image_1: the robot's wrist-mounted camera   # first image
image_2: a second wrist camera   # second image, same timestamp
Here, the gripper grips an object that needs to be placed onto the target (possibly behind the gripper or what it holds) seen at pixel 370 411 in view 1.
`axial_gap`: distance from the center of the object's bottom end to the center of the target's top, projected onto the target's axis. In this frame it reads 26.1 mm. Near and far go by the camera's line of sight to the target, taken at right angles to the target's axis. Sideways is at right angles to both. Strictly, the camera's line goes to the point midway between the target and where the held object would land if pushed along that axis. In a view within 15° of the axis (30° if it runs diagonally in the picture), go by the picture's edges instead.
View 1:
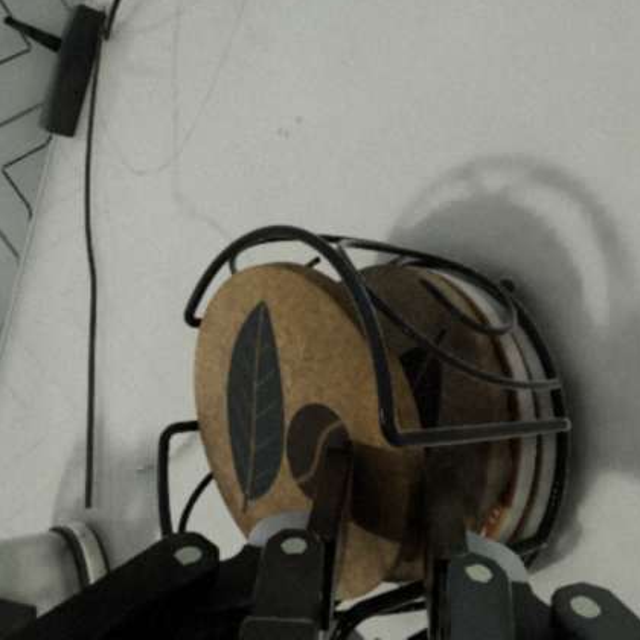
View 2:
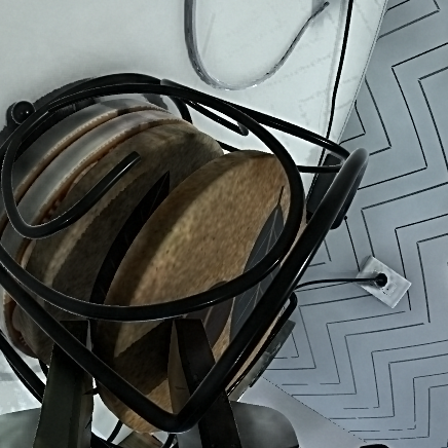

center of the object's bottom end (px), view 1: (300,418)
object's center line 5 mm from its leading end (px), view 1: (288,424)
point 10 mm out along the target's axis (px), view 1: (348,412)
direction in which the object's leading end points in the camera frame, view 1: [0.69, -0.07, 0.72]
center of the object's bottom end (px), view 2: (216,298)
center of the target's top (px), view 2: (148,266)
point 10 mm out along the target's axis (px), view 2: (170,282)
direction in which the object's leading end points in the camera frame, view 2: [-0.68, -0.27, 0.68]
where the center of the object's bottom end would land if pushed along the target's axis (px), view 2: (156,256)
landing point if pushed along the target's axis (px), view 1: (362,415)

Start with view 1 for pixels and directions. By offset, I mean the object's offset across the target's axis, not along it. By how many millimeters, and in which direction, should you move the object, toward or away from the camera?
4.2 mm toward the camera

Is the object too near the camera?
No

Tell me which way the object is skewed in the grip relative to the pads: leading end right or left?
right

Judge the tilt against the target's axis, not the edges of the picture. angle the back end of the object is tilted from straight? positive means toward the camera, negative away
+2°

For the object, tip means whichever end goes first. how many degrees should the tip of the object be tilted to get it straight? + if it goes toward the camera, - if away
+2°

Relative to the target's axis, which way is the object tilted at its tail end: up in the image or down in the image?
down

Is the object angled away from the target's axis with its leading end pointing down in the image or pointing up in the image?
up

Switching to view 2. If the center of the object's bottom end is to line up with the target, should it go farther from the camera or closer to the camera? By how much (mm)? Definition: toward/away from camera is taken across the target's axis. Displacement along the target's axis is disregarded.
0.5 mm closer

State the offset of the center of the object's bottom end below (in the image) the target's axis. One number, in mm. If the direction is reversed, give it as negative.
-4.3

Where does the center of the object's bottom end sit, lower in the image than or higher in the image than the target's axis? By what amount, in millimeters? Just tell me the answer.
4.3 mm higher

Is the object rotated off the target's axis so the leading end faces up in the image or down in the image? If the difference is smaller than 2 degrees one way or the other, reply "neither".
down

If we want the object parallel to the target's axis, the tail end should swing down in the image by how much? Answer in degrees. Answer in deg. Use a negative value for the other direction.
5

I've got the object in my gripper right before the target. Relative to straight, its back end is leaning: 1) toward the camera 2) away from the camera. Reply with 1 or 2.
1
